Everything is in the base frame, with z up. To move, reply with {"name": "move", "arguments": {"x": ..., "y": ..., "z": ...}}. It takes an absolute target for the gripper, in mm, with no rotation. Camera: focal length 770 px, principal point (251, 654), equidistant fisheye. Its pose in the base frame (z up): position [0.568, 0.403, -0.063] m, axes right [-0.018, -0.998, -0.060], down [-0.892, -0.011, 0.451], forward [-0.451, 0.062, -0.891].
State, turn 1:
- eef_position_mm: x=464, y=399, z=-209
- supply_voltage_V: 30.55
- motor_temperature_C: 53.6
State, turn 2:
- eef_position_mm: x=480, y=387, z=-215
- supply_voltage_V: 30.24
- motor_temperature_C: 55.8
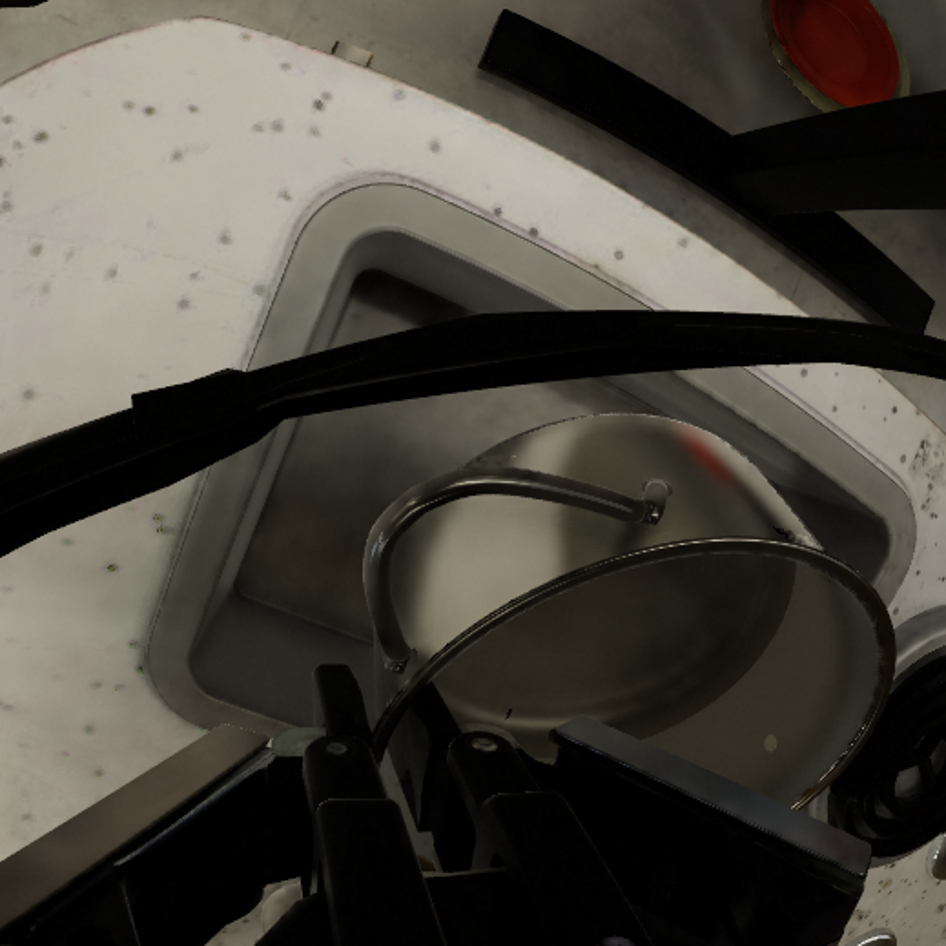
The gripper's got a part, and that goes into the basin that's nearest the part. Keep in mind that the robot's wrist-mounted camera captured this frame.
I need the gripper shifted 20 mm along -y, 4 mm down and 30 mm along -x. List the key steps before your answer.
Now at x=480, y=387, z=-215
Move by x=-30, y=-20, z=-4
x: 480 - 30 = 450
y: 387 - 20 = 367
z: -215 - 4 = -219
=> {"name": "move", "arguments": {"x": 450, "y": 367, "z": -219}}
